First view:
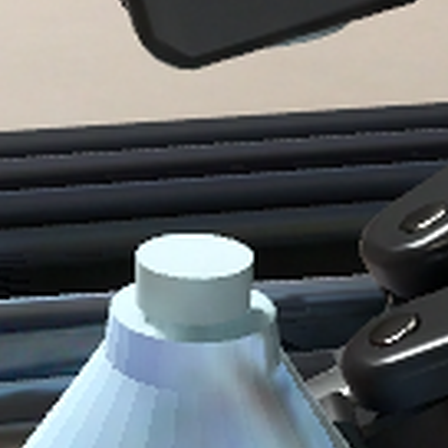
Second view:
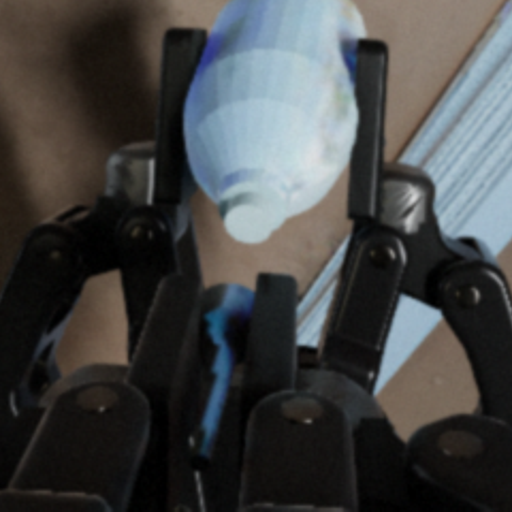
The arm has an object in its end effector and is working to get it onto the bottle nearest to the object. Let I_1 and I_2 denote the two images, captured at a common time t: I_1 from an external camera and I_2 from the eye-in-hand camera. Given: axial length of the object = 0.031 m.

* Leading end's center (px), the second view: (229, 315)
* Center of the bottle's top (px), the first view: (194, 255)
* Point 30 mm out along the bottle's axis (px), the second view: (220, 349)
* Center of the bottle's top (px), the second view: (248, 224)
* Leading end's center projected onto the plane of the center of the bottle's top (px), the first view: (252, 258)
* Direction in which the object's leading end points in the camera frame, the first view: [0.11, 0.92, 0.37]

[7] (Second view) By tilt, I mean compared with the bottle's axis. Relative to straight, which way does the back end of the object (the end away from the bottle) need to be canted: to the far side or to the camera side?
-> Far side

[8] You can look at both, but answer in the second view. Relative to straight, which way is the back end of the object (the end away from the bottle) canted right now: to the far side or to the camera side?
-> Camera side
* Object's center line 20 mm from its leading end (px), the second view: (211, 400)
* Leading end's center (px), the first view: (262, 24)
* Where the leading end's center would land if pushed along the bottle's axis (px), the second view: (245, 242)

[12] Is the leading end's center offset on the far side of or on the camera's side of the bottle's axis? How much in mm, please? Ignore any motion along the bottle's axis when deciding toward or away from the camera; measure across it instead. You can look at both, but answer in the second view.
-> Far side, 4.4 mm

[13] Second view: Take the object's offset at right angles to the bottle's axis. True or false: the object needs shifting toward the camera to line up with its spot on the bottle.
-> True
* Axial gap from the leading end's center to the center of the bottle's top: 18.5 mm

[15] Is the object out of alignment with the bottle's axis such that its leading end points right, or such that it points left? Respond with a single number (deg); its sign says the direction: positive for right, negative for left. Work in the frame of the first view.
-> 8

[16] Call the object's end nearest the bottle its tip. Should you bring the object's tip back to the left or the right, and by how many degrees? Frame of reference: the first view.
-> The left, 8°
